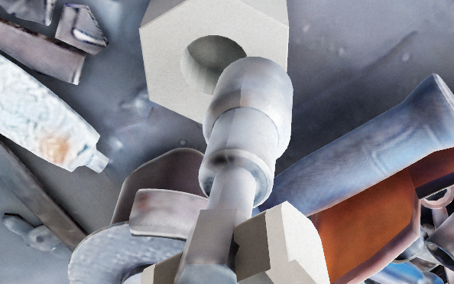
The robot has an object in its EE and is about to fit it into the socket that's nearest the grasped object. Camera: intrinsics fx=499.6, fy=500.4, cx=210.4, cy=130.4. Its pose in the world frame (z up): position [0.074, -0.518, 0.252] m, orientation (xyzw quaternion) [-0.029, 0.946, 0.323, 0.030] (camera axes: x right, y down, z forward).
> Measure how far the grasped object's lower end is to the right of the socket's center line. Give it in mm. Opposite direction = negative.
+19
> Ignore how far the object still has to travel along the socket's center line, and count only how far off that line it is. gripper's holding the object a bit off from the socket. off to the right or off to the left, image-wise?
to the right
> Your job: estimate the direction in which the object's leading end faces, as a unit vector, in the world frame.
[-0.10, 0.12, -0.99]
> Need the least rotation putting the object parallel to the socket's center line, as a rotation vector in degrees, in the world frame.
[-7, -6, 0]
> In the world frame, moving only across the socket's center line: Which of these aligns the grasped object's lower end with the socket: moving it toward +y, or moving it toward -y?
+y
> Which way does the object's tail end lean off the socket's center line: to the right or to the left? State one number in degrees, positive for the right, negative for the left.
-6
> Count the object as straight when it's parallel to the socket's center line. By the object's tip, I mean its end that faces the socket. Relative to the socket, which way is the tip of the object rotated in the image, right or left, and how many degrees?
Right, 6 degrees
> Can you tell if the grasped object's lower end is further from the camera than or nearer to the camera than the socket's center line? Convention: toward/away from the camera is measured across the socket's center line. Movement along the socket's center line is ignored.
nearer
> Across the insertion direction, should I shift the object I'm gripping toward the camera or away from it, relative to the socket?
I should shift it away from the camera.
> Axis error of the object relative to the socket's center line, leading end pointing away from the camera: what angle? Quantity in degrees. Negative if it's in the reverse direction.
+7
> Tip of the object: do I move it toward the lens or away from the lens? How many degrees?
Toward the lens, 7°
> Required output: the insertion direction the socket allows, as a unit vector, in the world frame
[0.00, 0.00, -1.00]
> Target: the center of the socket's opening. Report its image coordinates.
[214, 66]
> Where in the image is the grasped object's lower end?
[254, 91]
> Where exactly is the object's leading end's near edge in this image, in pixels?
[258, 55]
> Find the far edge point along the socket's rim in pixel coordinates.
[213, 95]
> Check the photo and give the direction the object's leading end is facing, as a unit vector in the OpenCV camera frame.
[0.17, -0.50, 0.85]
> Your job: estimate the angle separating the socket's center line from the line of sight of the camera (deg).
30
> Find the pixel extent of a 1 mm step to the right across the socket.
2.1
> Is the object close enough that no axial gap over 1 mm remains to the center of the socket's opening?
no
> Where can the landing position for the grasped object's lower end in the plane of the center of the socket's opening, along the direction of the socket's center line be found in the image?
[255, 58]
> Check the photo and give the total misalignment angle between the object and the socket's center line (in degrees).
9
